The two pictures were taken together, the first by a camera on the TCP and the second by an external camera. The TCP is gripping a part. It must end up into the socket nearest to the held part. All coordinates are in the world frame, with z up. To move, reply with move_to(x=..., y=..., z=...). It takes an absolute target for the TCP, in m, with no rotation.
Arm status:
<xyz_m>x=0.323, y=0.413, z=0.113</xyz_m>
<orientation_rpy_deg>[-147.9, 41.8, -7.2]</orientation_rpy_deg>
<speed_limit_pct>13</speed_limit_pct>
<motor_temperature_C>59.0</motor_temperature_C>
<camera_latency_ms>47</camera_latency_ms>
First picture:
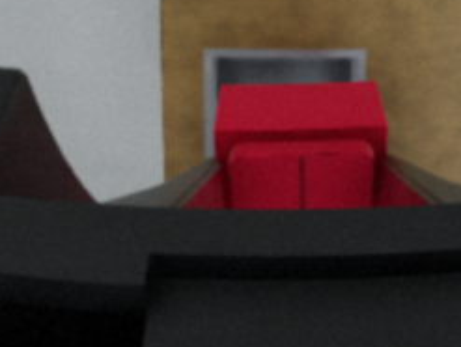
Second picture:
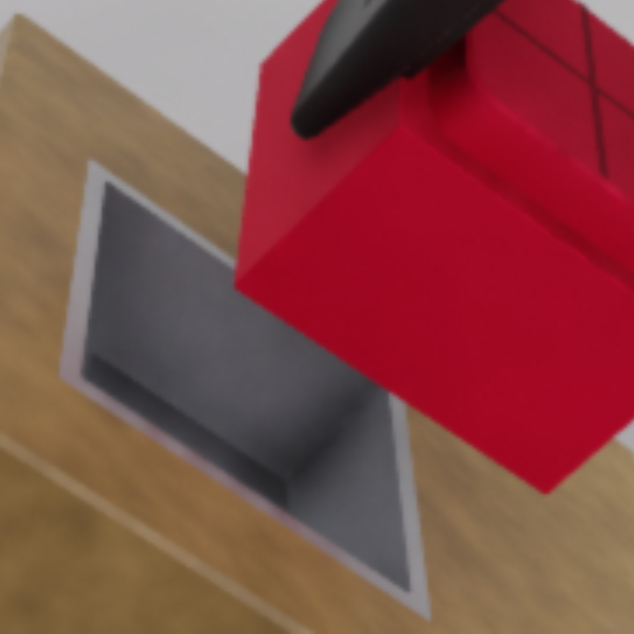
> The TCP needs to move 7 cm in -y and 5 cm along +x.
move_to(x=0.373, y=0.343, z=0.113)
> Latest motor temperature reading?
59.0 C
